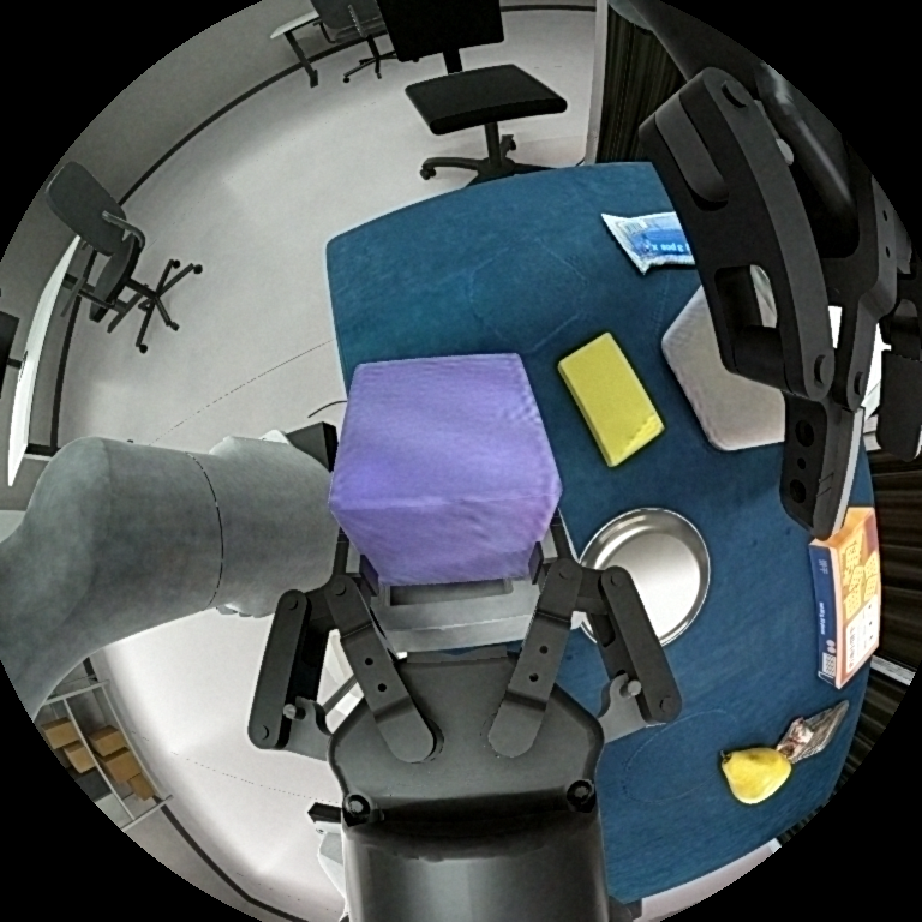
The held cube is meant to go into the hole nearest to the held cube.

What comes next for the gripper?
Tilt the held cube's back end 10° to the far side, pivoting on its leading end. Roll it 2° counterclockwise, as seen from its back end. Move the held cube 0.7 cm left and 0.3 cm to the far side. Then guide it straight in.

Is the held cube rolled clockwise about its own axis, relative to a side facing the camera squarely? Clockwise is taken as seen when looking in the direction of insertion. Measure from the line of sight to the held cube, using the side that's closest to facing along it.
yes
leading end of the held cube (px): (449, 517)
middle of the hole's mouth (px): (440, 545)
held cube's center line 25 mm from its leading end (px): (446, 490)
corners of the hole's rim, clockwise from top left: (383, 505), (491, 494), (514, 593), (378, 606)
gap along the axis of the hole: 2.9 cm
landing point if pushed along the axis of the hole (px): (453, 548)
